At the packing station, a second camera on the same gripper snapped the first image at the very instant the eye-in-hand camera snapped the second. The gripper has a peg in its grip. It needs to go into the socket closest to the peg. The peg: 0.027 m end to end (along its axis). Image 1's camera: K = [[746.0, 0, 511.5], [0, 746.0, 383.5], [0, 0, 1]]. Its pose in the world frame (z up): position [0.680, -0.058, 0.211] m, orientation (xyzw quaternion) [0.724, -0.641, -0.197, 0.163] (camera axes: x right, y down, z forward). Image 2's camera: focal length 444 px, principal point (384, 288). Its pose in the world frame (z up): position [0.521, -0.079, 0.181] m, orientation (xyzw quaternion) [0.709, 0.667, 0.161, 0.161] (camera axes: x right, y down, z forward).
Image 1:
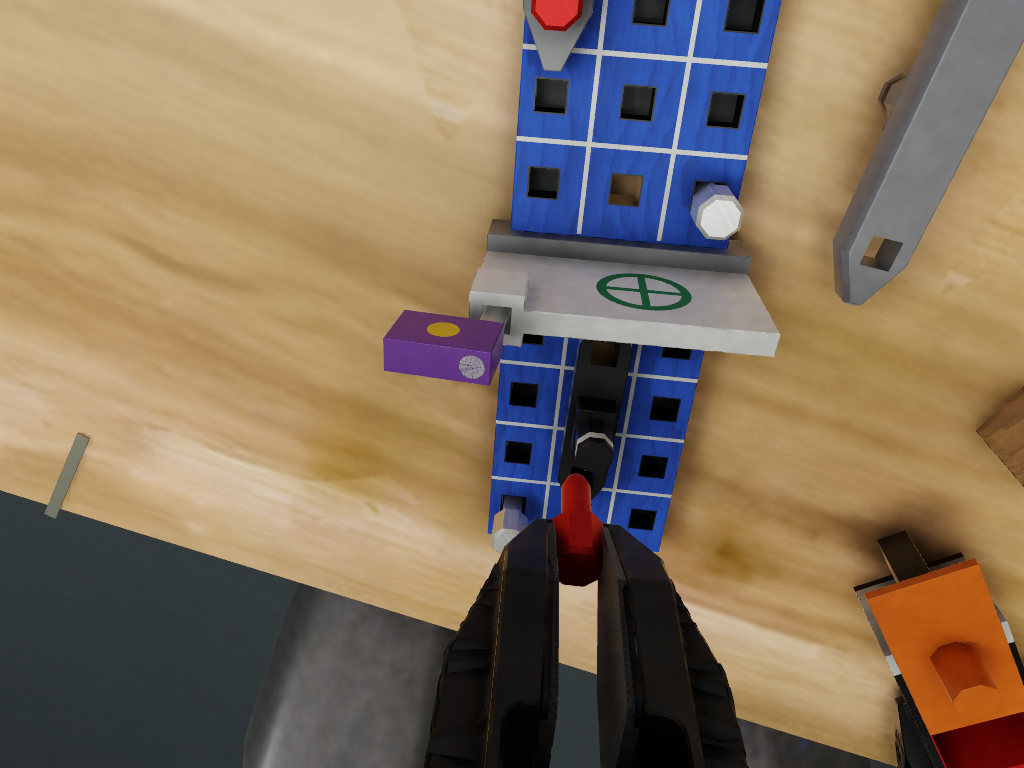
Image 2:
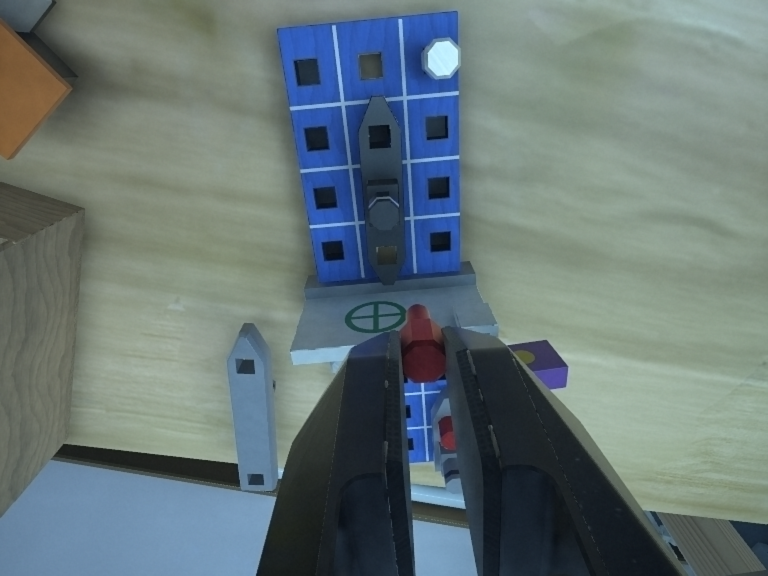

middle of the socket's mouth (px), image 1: (605, 354)
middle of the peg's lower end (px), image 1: (575, 479)
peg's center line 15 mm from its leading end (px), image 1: (576, 526)
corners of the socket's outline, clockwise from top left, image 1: (593, 340), (620, 343), (616, 367), (589, 364)
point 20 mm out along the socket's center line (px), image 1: (607, 389)
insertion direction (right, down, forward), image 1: [0.08, -0.49, 0.87]
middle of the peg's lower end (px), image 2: (416, 310)
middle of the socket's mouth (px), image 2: (386, 255)
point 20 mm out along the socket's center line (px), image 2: (387, 277)
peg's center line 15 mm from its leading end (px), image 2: (420, 337)
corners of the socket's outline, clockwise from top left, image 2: (376, 246), (396, 245), (397, 264), (377, 265)
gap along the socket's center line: 53.9 mm
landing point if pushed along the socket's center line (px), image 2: (405, 241)
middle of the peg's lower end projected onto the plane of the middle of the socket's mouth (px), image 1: (576, 367)
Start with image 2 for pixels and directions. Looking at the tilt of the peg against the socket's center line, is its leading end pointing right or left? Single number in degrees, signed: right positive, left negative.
1
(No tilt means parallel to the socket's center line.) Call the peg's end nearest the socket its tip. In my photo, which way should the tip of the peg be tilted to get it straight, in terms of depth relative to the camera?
Toward the camera
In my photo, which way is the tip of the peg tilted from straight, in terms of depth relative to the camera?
Away from the camera
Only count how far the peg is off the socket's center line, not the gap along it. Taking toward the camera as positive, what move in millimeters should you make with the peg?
-5.0 mm
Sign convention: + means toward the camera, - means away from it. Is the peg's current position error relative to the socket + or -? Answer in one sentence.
The error is +.
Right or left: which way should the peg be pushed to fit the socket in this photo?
It should be pushed to the left.
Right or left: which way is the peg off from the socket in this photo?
It's off to the right.
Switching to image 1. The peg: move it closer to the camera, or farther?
Closer
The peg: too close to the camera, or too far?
Too far
